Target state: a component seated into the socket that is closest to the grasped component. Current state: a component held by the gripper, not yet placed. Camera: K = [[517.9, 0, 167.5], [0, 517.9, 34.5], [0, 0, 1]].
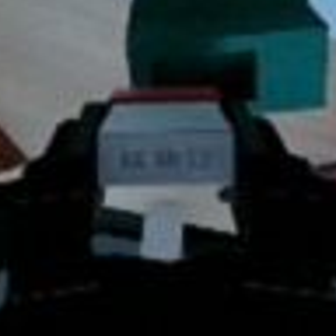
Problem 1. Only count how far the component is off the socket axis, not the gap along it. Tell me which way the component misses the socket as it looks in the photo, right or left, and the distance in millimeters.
Left, 16.6 millimeters
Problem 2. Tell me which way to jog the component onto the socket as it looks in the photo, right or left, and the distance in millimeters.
Right, 16.6 millimeters
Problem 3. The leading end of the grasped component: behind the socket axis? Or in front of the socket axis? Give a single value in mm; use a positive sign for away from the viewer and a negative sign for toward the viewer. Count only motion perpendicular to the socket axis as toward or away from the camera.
3.6
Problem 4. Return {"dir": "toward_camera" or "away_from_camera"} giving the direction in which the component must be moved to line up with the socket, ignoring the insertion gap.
{"dir": "toward_camera"}
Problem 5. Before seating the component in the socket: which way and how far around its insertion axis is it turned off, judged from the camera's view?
clockwise 4.8°
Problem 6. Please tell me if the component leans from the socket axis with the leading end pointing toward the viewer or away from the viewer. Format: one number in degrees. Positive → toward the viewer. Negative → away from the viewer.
-20.7
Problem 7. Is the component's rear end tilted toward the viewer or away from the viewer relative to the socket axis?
toward
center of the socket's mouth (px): [204, 80]
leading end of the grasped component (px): [165, 112]
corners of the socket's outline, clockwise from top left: [148, 60], [256, 50], [257, 100], [154, 110]
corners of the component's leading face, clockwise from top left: [114, 88], [215, 87], [215, 136], [114, 137]
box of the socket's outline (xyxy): [148, 50, 257, 110]
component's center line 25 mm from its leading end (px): [165, 126]
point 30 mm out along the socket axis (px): [212, 121]
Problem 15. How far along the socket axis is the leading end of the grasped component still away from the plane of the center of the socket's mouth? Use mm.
Hard to tell at this size: roughly 2 to 24 mm. A closer look would settle it.
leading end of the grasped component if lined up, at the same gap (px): [208, 99]
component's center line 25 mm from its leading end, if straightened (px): [166, 152]
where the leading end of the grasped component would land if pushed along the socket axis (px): [164, 93]
